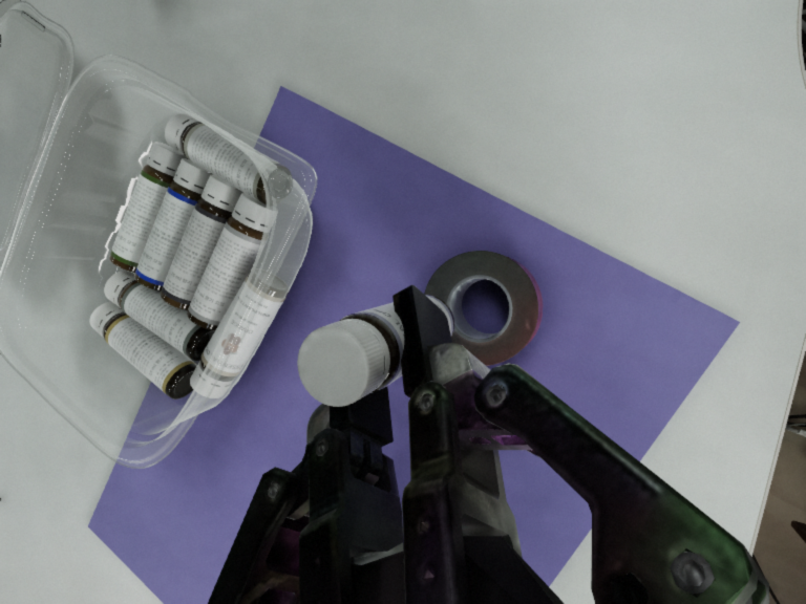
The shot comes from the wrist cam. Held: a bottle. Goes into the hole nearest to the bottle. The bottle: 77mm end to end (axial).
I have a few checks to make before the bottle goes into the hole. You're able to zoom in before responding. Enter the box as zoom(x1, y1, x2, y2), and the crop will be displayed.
zoom(260, 180, 530, 450)
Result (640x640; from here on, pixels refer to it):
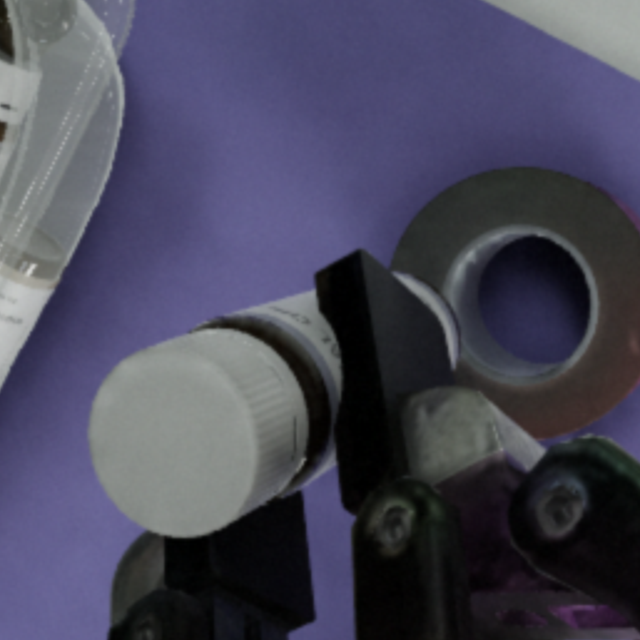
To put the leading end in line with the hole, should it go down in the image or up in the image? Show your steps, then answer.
Leading end at (397, 338), hole at (519, 305)
Gap along the axis ≈ 27.2 mm
Pushed straight in, it lands at (439, 327)
Its miss has a component of 24.4 px down in the image
Scale that way ≈ 5.28 px/mm
Offset = 24.4 / 5.28 = 4.6 mm
=> up
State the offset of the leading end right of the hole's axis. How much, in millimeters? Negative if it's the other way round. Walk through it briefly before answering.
Leading end at (397, 338), hole at (519, 305)
Gap along the axis ≈ 27.2 mm
Pushed straight in, it lands at (439, 327)
Its miss has a component of 80.0 px left
Scale that way ≈ 5.19 px/mm
Offset = 80.0 / 5.19 = 15.4 mm
=> -15.4
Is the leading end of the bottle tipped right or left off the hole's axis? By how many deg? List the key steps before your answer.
Leading end at (397, 338)
50 mm back along its center line: (272, 396)
If it were straight, that would be at (281, 368)
The difference has a component of 9.2 px left
At about 7.15 px/mm, that's 9.2 / 7.15 = 1.3 mm
Its back end leans asin(1.3 / 50) = 1° that way, so its leading end points right
=> 1 degree right
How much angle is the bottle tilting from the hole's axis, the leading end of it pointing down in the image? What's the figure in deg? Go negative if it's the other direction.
-4
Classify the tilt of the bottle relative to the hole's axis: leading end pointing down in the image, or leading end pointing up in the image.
up
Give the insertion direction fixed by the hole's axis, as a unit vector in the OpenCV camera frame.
[0.34, -0.04, 0.94]
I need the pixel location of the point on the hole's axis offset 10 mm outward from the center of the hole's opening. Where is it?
(508, 308)
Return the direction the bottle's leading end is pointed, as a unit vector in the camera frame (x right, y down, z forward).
[0.37, -0.11, 0.92]
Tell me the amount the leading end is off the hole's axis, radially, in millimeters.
16.1
